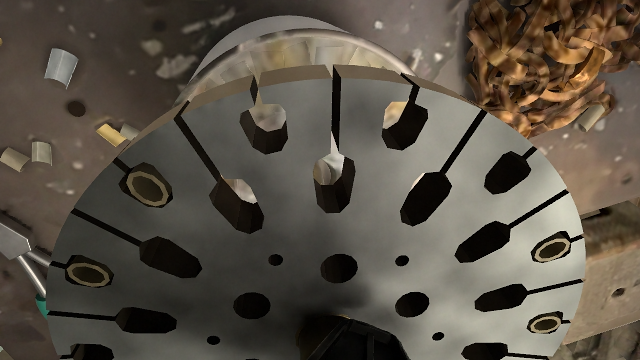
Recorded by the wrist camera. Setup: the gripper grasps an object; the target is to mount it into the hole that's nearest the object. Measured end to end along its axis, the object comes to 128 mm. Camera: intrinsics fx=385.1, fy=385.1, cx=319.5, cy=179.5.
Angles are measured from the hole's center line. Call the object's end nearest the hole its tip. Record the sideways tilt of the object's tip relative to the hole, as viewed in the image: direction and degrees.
Right, 4°
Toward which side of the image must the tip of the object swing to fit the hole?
Left
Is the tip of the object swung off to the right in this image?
Yes.
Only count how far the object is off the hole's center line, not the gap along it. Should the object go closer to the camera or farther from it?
Farther
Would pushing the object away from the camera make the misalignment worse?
No
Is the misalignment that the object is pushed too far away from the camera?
No
